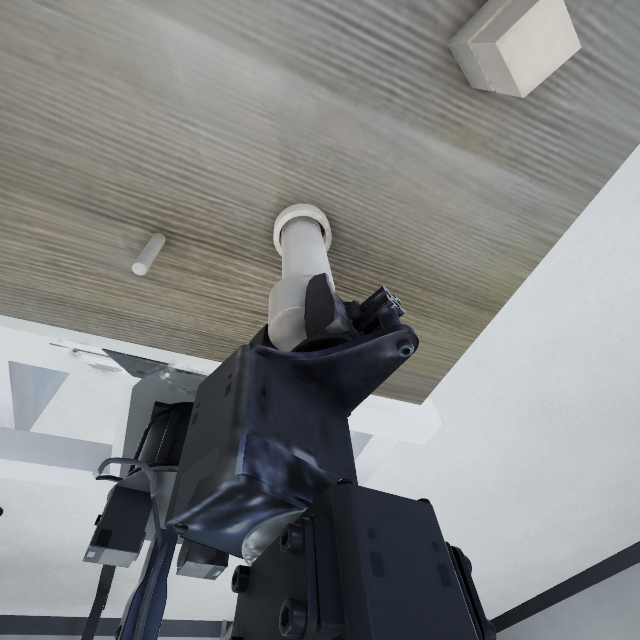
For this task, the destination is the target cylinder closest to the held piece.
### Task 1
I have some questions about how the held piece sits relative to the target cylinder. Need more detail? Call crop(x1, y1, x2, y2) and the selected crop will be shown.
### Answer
crop(230, 230, 360, 360)
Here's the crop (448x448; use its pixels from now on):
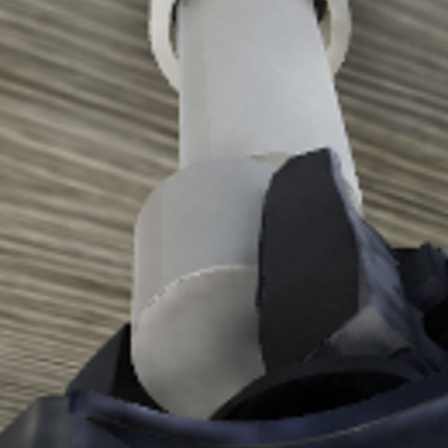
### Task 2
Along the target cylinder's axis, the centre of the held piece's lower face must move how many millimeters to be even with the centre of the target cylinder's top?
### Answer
1.7 mm
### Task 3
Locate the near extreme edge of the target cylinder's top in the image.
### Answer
(267, 152)
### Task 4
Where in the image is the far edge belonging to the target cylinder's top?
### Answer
(280, 308)
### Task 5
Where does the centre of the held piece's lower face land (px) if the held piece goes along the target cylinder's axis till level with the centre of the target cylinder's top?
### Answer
(230, 233)
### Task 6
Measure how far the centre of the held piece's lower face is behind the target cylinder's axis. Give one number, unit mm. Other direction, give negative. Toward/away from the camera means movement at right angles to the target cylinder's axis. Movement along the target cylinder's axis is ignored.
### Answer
-0.8
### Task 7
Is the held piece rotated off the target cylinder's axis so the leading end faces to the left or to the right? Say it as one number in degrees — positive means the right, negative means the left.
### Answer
-1
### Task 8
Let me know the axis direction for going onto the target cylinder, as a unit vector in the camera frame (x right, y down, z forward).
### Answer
[-0.09, -0.59, 0.80]
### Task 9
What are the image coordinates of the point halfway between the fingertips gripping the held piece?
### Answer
(251, 295)
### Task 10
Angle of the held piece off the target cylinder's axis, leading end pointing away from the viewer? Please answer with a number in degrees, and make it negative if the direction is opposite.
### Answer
0
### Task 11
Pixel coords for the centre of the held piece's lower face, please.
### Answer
(230, 239)
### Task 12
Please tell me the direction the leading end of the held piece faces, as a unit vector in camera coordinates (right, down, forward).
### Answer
[-0.10, -0.58, 0.81]
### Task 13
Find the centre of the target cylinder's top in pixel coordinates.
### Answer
(274, 233)
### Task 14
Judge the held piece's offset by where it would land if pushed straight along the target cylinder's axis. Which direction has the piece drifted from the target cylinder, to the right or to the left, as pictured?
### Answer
It has drifted to the left.
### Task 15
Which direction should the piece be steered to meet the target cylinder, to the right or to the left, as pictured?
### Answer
It should be steered to the right.
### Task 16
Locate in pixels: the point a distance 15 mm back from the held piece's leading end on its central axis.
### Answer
(235, 295)
